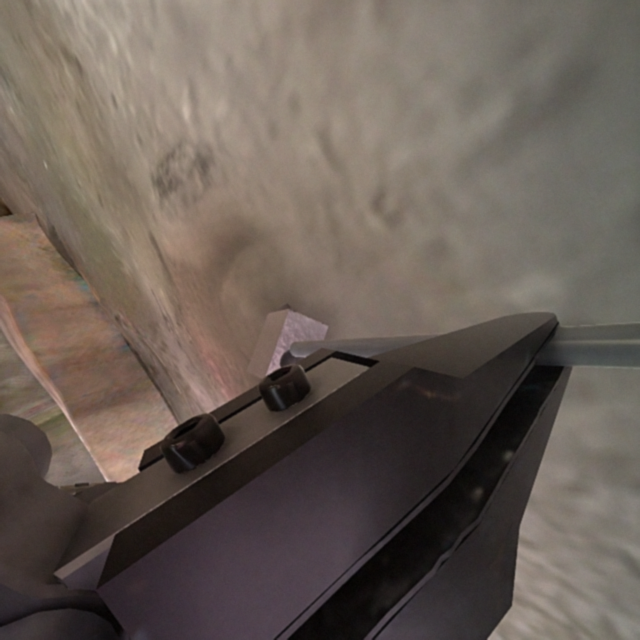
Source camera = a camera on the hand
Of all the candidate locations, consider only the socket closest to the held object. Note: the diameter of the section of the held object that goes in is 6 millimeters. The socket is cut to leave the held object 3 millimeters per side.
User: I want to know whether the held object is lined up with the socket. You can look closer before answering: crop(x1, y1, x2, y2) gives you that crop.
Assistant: crop(220, 320, 340, 440)
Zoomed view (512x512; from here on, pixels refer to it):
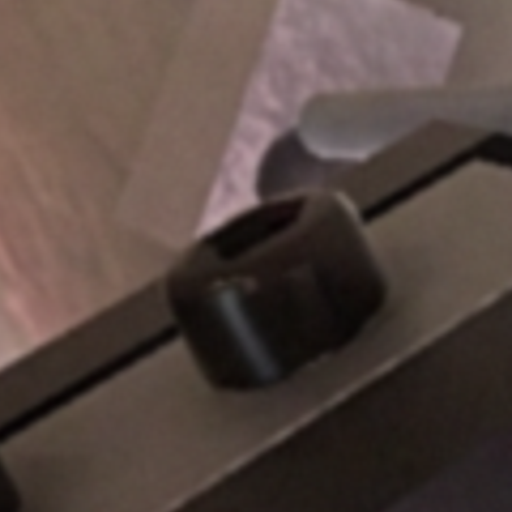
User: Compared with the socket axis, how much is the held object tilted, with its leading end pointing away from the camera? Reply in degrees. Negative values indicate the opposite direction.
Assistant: -6
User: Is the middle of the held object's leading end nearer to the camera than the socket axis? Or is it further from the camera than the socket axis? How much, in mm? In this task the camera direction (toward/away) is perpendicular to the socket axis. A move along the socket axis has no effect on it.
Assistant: nearer, 6 mm
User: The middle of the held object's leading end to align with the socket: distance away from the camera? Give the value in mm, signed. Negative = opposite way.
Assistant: 6
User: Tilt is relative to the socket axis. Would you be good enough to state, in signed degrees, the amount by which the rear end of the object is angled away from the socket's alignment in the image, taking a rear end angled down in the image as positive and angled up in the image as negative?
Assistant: -4°
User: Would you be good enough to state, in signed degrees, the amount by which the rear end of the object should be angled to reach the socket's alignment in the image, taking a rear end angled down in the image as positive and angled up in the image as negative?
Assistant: +4°
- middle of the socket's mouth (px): (309, 182)
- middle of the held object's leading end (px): (320, 123)
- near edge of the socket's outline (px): (255, 173)
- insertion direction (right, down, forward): [-0.44, 0.05, 0.90]
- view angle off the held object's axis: 28 degrees
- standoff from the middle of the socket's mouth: 15 mm
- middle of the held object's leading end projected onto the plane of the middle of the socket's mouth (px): (266, 118)
